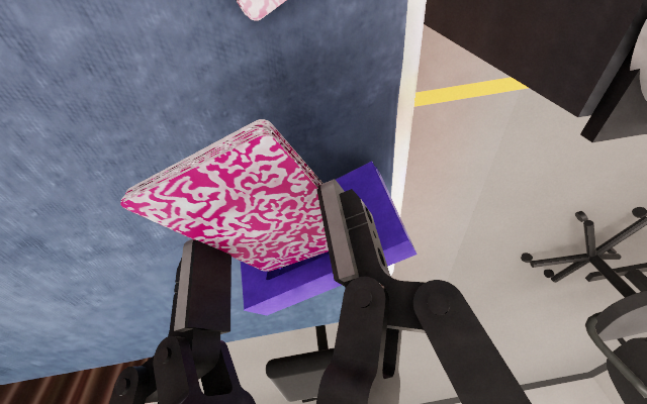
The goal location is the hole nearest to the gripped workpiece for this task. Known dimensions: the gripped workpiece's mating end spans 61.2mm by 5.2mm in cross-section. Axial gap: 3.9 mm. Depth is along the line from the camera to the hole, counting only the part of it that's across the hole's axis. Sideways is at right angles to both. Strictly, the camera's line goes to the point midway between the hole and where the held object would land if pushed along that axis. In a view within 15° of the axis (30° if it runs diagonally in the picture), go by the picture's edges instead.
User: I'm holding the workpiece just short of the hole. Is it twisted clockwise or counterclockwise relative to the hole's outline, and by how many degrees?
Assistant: Clockwise, 4.3 degrees.
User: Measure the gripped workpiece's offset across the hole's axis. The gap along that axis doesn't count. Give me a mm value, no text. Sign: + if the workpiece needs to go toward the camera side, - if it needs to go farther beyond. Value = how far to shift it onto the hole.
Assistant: -2.9
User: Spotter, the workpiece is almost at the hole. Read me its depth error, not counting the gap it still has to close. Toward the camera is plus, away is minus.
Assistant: +2.9 mm
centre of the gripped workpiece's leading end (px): (314, 252)
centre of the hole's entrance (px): (313, 252)
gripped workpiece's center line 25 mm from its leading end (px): (290, 236)
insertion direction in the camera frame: [0.43, 0.44, 0.79]
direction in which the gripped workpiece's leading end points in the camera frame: [0.42, 0.44, 0.79]
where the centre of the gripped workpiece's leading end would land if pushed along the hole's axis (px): (317, 254)
